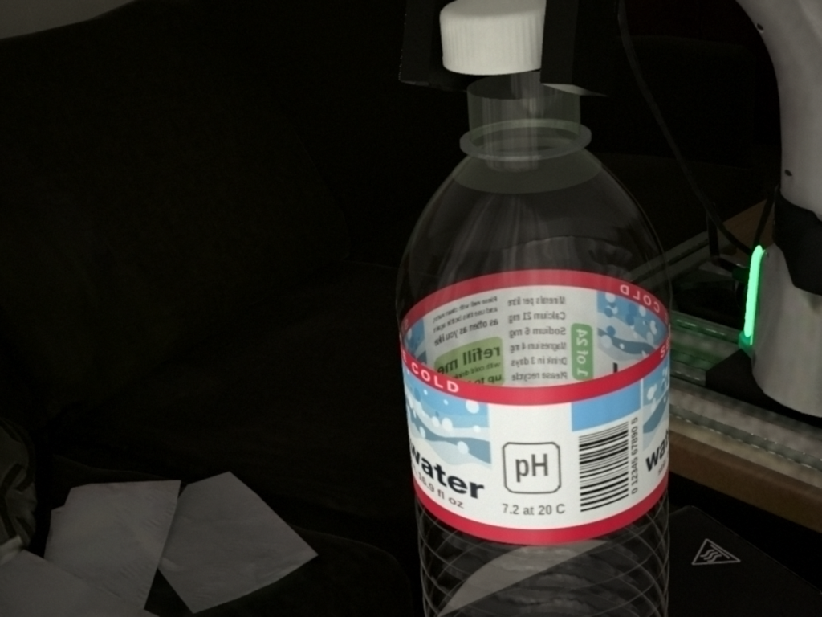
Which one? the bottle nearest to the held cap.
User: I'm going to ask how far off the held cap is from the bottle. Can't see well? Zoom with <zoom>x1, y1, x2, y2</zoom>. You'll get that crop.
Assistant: <zoom>380, 0, 630, 250</zoom>
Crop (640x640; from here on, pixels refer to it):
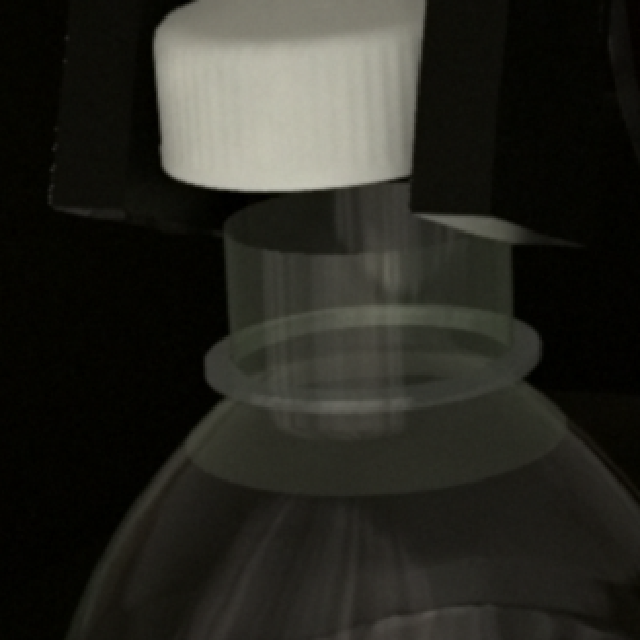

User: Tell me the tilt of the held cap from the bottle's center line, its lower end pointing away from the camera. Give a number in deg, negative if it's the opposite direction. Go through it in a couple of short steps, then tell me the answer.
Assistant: If it were straight, the held cap would be seen about 77° from end-on
It's seen about 76° from end-on
Its top leans 77 - 76 = 1° closer to the camera, so its lower end points farther from the camera
Answer: 1

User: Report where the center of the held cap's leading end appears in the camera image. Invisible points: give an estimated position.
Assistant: x=328, y=143

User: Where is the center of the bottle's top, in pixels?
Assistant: x=371, y=346

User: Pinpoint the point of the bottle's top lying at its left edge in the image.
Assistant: x=204, y=357

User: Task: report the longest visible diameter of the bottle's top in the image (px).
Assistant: 335

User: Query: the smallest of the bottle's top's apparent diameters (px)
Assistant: 95

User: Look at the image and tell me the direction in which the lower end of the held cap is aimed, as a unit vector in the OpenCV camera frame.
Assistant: [0.12, 0.89, 0.44]

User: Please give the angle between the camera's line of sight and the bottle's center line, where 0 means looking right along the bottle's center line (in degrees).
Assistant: 74

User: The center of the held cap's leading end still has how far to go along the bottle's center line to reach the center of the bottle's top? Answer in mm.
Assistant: 17.4 mm

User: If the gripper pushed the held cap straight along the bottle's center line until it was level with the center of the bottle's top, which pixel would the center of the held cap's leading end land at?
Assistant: x=340, y=349
